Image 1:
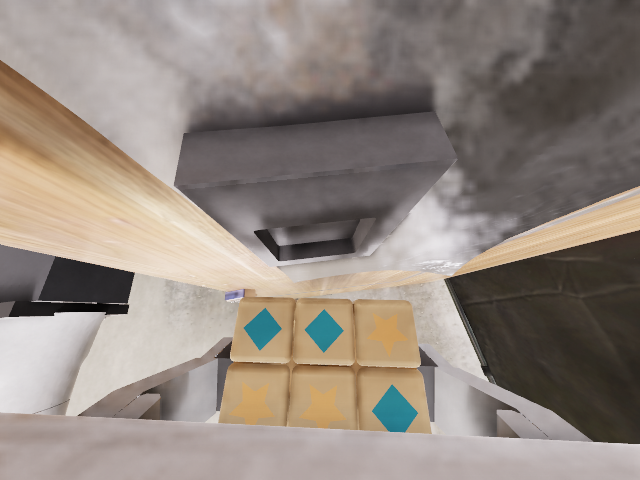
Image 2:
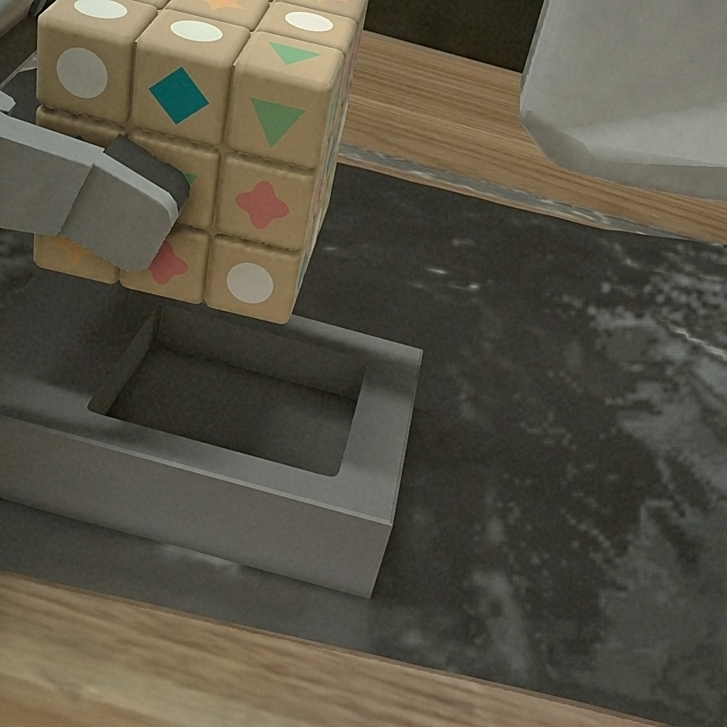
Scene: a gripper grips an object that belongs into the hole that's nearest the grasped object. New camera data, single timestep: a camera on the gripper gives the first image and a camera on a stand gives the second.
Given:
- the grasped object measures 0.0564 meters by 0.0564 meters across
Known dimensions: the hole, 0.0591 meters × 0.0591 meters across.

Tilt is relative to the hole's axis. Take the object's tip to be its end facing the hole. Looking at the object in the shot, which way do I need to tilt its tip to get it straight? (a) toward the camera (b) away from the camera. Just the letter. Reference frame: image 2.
a
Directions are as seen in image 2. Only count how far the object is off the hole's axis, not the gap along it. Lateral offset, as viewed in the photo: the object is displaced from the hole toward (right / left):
Left
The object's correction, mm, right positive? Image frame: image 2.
18 mm
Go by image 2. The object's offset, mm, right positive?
-18 mm
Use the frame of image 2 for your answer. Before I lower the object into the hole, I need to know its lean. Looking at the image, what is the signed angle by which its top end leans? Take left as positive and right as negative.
3°
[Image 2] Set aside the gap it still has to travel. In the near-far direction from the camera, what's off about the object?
It's too far from the camera.
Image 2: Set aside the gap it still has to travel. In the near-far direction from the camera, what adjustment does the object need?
Move it nearer the camera.
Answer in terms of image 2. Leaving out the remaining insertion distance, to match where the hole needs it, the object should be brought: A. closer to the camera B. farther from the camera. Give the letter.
A
